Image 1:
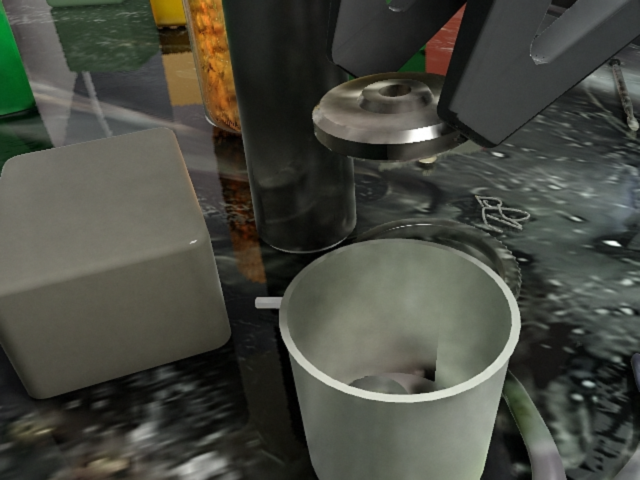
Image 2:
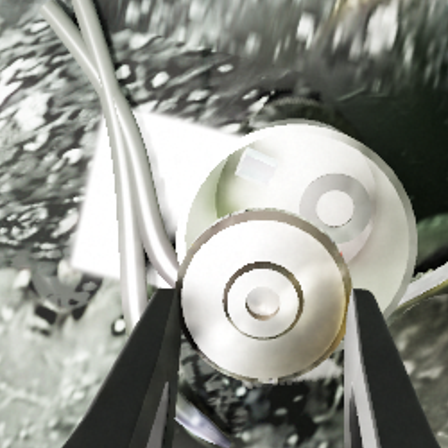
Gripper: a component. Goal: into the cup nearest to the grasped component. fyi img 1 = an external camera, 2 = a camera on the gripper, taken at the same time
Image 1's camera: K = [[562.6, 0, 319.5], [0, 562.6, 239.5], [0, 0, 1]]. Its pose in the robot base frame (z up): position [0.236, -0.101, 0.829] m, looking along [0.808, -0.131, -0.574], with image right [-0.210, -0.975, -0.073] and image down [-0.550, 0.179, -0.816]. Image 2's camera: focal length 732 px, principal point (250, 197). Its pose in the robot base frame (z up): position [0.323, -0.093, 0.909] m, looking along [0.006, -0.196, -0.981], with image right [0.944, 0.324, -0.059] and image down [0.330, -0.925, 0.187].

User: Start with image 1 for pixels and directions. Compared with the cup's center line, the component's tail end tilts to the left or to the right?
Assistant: left
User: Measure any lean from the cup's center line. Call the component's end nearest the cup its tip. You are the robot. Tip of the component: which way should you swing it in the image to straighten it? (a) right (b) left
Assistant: b
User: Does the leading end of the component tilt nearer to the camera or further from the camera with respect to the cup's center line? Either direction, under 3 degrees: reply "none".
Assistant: none
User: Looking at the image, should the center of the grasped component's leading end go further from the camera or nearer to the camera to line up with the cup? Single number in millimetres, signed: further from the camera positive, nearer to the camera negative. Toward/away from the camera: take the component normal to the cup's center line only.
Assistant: +7.6
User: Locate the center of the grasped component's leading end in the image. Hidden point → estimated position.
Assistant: (395, 126)
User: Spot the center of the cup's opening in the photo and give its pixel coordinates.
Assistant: (396, 306)
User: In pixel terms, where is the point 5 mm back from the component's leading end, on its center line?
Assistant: (395, 101)
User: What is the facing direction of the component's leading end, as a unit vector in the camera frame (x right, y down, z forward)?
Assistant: [0.10, 0.81, 0.58]
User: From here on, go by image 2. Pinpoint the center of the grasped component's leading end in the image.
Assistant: (264, 291)
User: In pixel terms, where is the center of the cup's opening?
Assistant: (295, 245)
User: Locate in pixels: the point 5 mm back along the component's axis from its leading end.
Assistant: (263, 300)
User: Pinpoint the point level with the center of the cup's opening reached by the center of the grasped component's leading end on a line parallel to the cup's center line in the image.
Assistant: (272, 225)
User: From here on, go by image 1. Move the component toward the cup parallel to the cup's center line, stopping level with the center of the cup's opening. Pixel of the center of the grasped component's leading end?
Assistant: (394, 327)
